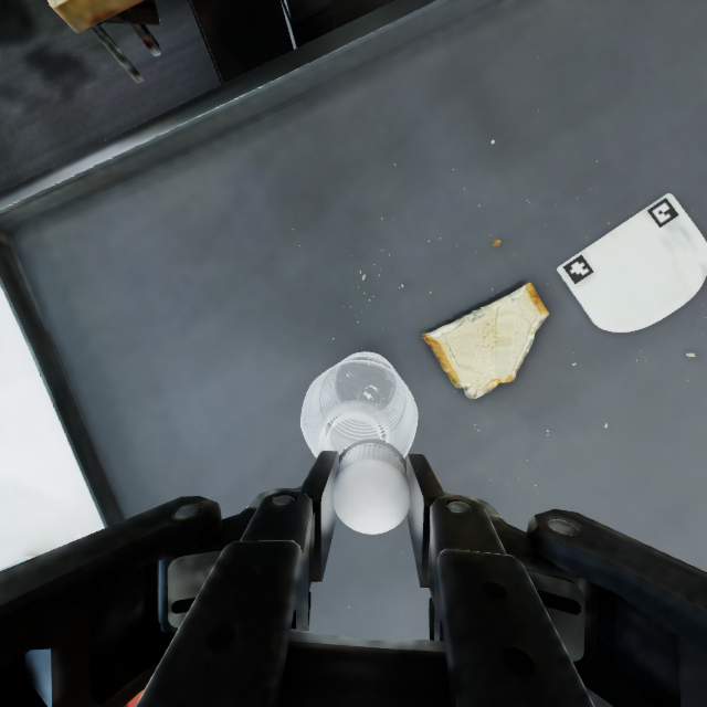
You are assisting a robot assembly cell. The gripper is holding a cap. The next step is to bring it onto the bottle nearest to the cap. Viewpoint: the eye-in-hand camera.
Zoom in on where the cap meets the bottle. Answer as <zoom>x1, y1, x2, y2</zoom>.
<zoom>320, 390, 470, 540</zoom>
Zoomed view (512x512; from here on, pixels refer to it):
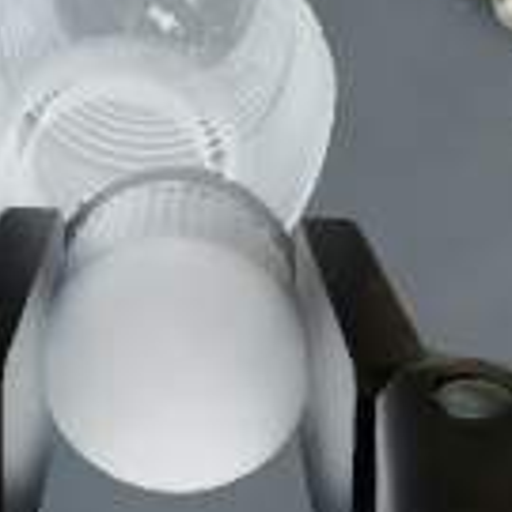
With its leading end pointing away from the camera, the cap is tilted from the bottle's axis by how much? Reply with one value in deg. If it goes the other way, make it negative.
-2
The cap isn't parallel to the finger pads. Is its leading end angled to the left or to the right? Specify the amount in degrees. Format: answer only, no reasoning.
0 degrees
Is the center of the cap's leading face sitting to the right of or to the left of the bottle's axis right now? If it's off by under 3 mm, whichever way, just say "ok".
right
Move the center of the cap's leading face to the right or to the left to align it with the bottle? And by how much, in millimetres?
left, 7.6 mm
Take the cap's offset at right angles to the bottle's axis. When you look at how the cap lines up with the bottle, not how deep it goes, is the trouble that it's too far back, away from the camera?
Yes
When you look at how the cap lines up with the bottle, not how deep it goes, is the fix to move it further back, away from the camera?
No
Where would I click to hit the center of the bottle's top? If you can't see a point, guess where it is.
(112, 196)
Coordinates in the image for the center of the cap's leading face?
(174, 287)
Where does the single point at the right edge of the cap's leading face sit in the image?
(303, 302)
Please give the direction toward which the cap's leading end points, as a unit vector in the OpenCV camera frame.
[0.06, -0.08, 0.99]
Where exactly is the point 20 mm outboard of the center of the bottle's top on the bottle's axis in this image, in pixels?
(99, 267)
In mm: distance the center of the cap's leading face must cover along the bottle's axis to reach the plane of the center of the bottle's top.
4.7 mm
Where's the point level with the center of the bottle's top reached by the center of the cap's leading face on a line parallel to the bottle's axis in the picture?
(175, 270)
